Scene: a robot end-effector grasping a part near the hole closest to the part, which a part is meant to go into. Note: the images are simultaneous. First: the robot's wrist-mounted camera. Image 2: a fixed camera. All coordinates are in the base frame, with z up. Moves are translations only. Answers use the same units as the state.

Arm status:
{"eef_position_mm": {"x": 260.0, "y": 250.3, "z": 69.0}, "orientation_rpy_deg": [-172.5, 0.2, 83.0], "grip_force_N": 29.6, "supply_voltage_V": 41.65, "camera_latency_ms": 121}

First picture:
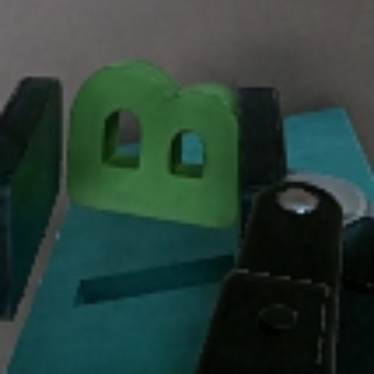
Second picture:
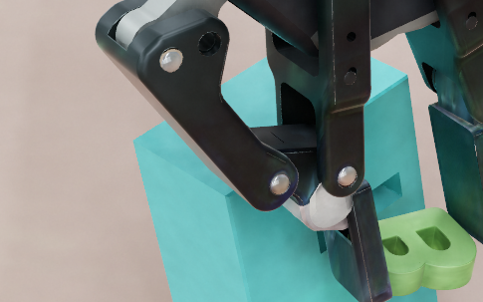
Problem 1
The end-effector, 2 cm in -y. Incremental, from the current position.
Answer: {"x": 0.0, "y": -20.0, "z": 0.0}
